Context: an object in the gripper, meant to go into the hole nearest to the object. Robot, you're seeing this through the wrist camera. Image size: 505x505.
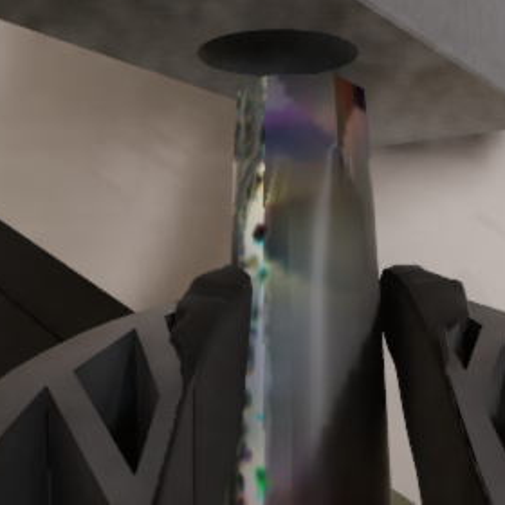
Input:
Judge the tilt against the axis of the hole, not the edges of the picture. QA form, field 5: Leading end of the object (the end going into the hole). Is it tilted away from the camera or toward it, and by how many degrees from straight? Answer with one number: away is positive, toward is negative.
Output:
2°

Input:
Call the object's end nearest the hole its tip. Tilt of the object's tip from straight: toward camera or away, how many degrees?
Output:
Away, 2°

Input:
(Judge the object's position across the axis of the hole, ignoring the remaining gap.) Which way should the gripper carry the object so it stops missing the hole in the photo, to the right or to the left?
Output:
It should carry it to the left.

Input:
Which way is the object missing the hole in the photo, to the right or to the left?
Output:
It's missing it to the right.

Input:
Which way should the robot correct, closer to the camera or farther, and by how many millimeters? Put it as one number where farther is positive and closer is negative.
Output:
-9 mm
